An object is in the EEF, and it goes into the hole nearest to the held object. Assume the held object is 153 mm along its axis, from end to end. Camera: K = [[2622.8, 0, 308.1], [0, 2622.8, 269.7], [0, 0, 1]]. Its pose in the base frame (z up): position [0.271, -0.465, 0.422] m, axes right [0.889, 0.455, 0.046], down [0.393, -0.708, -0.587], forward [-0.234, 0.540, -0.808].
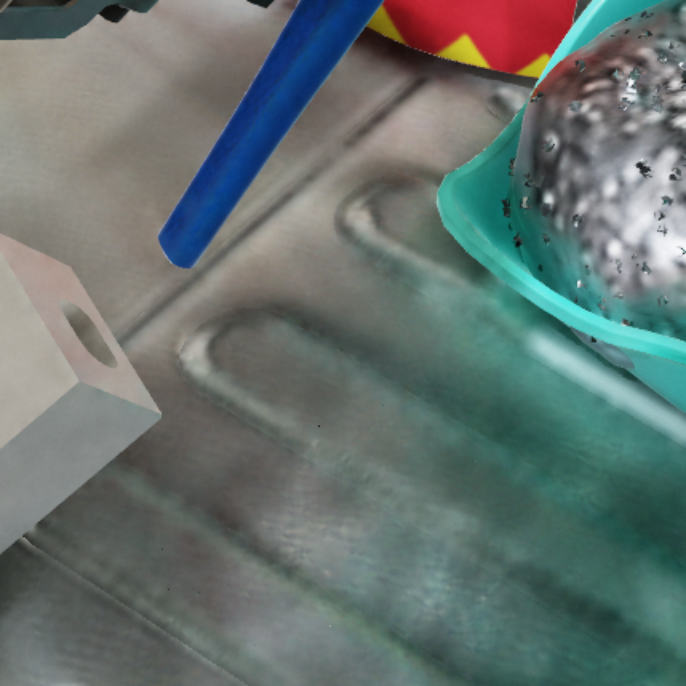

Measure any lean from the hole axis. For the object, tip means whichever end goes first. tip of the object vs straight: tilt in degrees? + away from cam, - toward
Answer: +24°

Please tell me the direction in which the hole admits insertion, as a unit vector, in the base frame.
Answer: [-0.46, -0.68, -0.57]

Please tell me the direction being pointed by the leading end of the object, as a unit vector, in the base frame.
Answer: [-0.28, -0.37, -0.88]

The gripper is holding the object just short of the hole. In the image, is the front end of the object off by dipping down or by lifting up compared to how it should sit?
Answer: down

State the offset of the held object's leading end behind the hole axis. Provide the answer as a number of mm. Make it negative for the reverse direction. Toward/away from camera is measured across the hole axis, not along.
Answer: -0.4
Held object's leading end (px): [173, 255]
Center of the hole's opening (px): [87, 333]
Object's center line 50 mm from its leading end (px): [306, 48]
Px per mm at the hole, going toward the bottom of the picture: 5.7
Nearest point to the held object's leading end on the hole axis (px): [175, 257]
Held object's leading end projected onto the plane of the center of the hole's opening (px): [85, 331]
